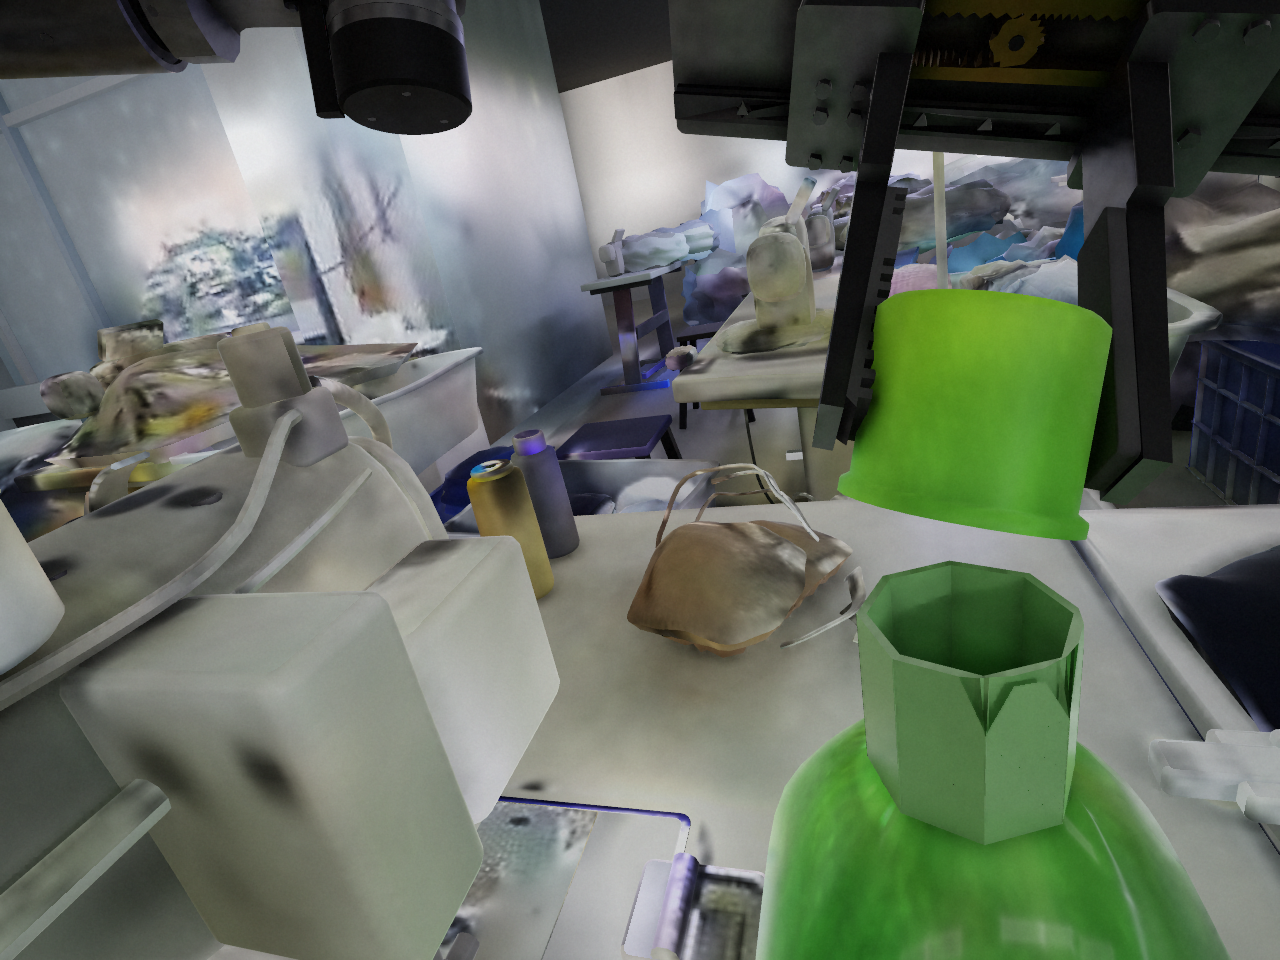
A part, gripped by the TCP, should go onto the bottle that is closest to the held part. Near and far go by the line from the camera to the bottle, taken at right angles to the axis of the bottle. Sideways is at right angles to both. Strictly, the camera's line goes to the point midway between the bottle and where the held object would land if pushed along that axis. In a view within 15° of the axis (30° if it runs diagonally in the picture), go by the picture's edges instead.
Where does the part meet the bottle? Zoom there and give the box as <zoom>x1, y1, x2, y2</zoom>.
<zoom>670, 340, 1280, 950</zoom>
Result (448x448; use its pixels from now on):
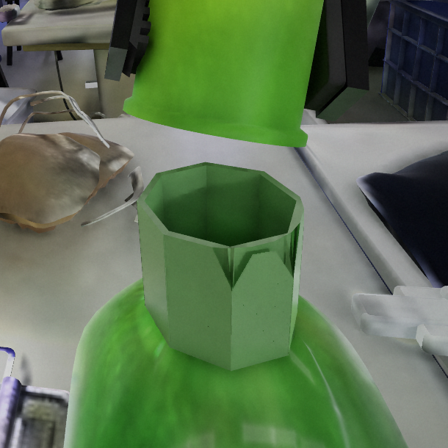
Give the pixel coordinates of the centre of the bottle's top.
(216,200)
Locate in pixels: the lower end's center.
(206,127)
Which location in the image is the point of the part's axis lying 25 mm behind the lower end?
(234,16)
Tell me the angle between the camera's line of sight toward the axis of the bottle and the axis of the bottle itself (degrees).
56°
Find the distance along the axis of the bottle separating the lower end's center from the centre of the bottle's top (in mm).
9.2 mm
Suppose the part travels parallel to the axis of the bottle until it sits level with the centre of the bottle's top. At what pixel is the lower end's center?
(207,163)
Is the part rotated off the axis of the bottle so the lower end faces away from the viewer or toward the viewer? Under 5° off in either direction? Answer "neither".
toward
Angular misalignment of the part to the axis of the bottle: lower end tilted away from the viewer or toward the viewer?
toward
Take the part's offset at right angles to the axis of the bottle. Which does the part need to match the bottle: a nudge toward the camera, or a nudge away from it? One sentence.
It needs a nudge toward the camera.
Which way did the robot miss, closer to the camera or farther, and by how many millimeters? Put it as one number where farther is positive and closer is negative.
+14.6 mm
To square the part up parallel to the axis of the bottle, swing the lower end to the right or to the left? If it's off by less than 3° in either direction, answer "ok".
right
